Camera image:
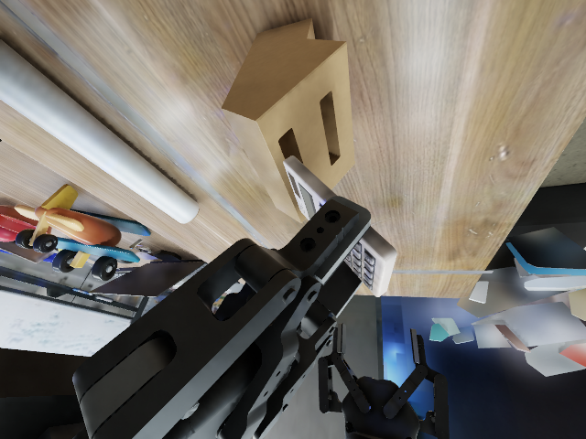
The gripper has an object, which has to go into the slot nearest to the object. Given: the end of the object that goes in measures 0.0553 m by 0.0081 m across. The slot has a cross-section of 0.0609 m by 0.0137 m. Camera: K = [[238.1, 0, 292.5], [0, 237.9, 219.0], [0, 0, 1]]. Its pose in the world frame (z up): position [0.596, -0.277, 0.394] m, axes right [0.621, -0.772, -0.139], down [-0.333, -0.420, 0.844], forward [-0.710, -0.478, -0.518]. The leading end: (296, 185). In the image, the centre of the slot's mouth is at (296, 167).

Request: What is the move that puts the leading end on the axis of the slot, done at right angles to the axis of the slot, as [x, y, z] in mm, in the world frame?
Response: [7.2, -0.7, -9.1]
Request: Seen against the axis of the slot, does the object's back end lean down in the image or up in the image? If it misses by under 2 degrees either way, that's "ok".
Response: down
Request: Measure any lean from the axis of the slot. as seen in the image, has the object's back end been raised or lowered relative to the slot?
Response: it's been lowered.
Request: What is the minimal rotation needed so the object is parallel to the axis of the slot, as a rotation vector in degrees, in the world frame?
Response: [9, 13, 0]
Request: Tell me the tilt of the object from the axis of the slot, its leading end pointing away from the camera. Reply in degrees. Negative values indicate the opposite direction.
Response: +7.8
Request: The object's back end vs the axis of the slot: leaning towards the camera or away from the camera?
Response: towards
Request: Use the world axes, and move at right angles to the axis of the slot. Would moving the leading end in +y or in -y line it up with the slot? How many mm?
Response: -y, 1 mm
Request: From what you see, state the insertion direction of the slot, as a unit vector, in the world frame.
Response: [-0.67, 0.49, -0.56]
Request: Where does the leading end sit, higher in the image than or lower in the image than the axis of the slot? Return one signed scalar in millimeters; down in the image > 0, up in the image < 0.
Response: +11
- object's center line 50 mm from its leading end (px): (340, 232)
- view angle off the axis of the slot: 52.8 degrees
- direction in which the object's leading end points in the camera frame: [-0.51, -0.64, 0.58]
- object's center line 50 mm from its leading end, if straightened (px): (356, 217)
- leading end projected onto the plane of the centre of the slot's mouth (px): (288, 181)
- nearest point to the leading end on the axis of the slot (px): (305, 172)
